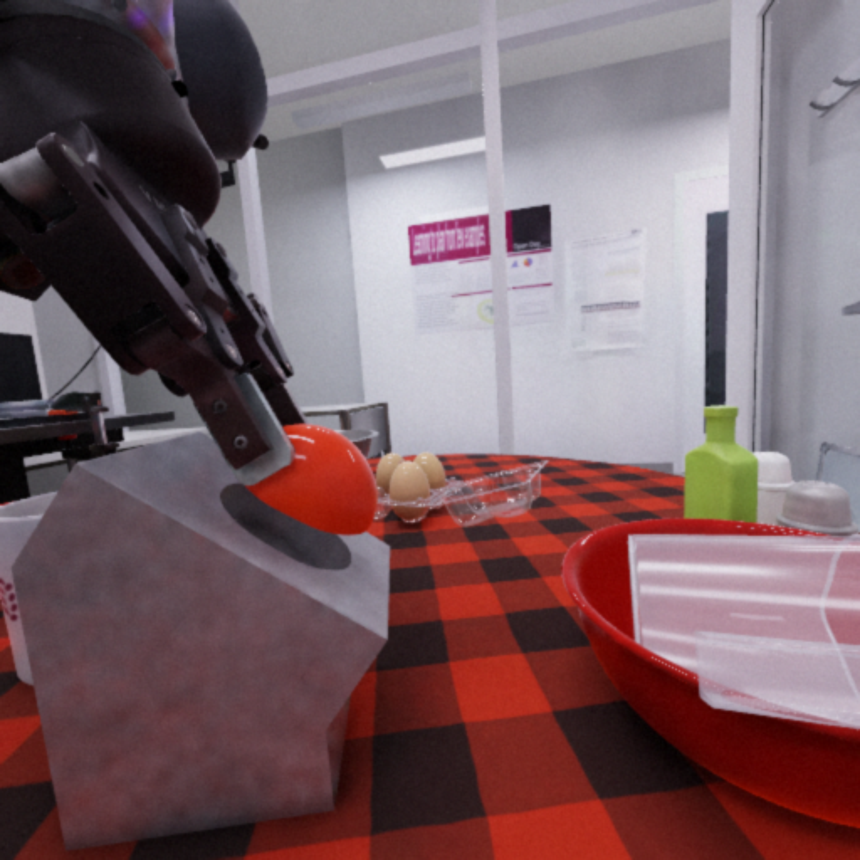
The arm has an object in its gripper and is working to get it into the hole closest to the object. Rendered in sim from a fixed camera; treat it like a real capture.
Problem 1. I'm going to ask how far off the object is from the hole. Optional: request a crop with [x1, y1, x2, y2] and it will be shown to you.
[180, 350, 490, 660]
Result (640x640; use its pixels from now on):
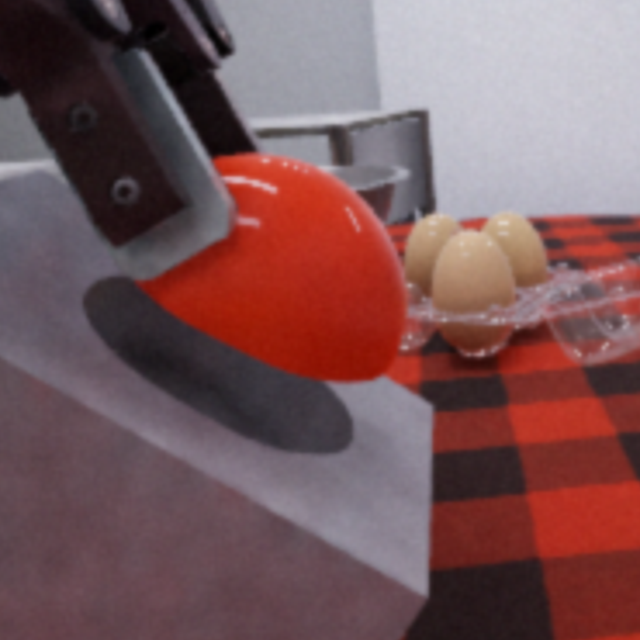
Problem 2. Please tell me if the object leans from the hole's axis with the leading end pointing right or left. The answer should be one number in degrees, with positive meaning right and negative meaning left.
+4
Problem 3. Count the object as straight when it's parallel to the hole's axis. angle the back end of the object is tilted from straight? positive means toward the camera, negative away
+7°
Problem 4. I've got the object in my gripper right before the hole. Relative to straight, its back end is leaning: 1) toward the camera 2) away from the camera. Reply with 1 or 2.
1
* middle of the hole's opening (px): (225, 363)
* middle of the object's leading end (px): (258, 300)
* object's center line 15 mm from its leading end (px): (291, 239)
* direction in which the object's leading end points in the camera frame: [-0.50, 0.85, 0.18]
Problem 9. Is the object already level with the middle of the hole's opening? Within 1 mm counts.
no
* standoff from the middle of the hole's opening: 15.6 mm
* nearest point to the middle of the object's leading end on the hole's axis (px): (266, 301)
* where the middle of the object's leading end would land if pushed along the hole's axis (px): (217, 363)
